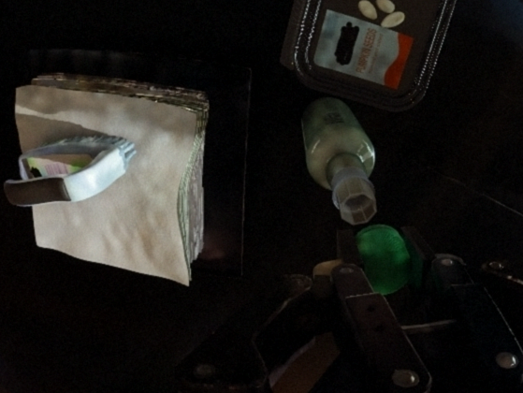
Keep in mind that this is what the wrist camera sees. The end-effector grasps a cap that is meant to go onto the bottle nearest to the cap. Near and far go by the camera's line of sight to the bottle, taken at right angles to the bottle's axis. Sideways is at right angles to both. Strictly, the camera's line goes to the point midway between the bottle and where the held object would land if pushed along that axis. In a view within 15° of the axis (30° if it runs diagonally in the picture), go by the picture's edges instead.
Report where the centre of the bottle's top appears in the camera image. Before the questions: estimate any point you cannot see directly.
(358, 208)
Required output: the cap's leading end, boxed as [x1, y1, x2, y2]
[350, 224, 401, 267]
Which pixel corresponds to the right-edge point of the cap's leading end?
(401, 238)
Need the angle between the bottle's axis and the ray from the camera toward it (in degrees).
33°
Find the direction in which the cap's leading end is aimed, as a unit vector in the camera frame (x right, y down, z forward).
[-0.02, -0.44, 0.90]
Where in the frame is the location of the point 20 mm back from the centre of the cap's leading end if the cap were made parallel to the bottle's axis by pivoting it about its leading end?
(385, 274)
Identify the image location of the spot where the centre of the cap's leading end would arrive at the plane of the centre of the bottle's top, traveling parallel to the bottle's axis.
(365, 216)
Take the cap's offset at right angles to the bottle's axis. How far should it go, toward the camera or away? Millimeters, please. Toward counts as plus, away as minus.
+6 mm
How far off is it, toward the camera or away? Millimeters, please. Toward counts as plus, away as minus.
-6 mm
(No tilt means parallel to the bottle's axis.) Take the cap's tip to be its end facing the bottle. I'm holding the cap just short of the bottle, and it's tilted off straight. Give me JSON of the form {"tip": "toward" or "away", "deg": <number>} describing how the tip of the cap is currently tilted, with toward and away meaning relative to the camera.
{"tip": "away", "deg": 3}
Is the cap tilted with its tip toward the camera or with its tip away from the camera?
It's tilted 3° with its tip away from the camera.
